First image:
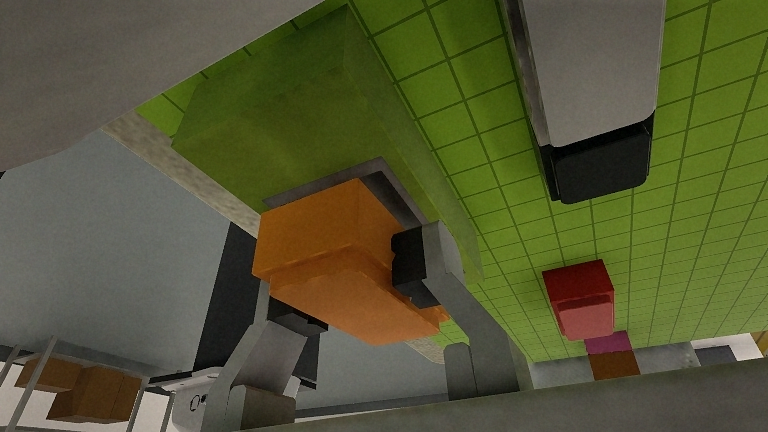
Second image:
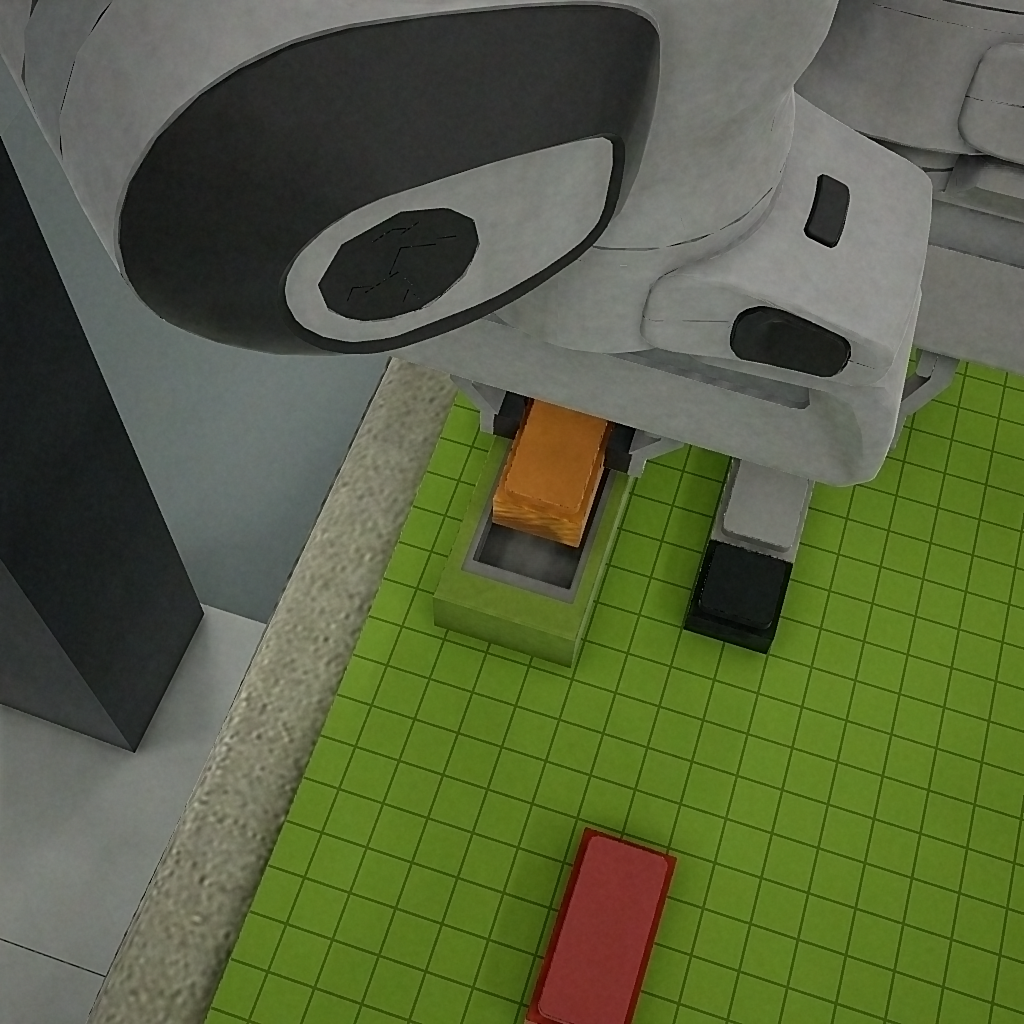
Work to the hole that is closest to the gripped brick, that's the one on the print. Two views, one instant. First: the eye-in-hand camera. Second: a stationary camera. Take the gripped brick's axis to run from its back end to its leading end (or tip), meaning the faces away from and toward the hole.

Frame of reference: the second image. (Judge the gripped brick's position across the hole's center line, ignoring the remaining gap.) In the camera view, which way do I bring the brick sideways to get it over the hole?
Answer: To the left

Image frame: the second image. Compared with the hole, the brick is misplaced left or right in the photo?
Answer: Right

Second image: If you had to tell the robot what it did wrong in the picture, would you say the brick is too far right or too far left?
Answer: I'd say it's too far right.

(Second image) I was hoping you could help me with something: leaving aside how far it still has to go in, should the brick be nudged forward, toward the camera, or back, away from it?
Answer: forward

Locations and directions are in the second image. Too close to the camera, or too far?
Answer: Too far.

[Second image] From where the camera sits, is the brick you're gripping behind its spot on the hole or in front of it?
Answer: Behind

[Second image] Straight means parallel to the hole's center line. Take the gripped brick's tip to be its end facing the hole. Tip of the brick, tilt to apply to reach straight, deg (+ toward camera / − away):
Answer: 2.0°

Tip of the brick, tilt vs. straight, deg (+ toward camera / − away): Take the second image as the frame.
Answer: -2.0°

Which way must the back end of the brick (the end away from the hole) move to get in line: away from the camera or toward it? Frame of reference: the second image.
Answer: Away from the camera
